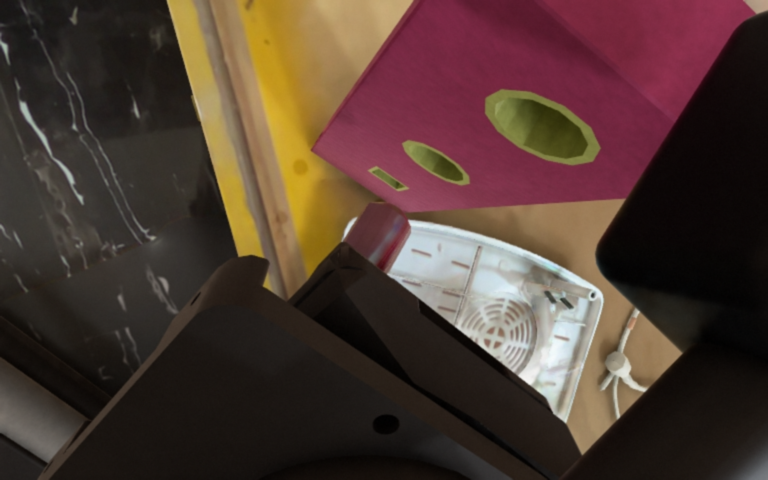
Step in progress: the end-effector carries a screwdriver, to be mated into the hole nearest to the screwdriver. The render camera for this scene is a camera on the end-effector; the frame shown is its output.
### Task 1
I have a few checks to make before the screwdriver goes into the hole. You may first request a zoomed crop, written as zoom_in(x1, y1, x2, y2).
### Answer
zoom_in(300, 70, 530, 300)
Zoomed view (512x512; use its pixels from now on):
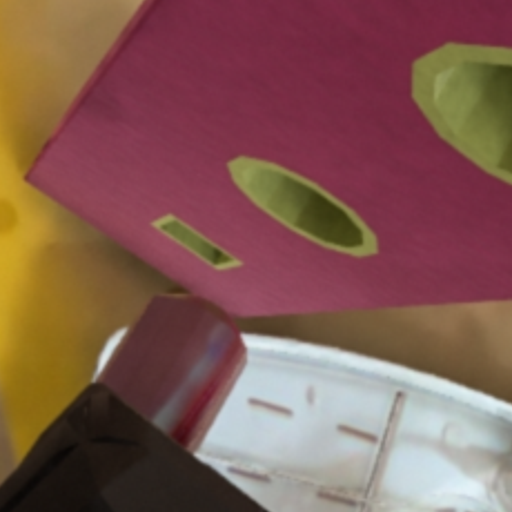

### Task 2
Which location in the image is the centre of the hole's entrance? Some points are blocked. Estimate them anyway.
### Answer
(302, 208)

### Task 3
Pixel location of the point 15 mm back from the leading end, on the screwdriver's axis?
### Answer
(165, 383)

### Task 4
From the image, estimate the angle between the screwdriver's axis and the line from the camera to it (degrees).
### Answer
64.9 degrees

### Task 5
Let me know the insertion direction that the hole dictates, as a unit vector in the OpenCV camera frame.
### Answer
[0.52, -0.85, 0.10]

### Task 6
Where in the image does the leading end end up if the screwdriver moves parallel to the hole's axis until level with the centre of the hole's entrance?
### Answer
(284, 187)

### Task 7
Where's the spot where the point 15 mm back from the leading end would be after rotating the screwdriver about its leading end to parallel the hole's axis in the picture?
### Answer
(161, 387)

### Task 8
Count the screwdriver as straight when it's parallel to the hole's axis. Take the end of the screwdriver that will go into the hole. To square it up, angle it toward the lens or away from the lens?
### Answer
Toward the lens

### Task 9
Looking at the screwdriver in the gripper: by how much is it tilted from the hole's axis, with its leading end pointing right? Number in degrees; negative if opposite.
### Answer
-0.7

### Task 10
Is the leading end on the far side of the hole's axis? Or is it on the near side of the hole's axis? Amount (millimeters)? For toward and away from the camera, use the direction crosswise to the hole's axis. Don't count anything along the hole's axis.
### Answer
Near side, 5.3 mm

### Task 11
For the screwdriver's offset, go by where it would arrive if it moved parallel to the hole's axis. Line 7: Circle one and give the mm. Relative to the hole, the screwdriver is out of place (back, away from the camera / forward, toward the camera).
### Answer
Forward, toward the camera, 5.3 mm

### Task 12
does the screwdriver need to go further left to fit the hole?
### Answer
no
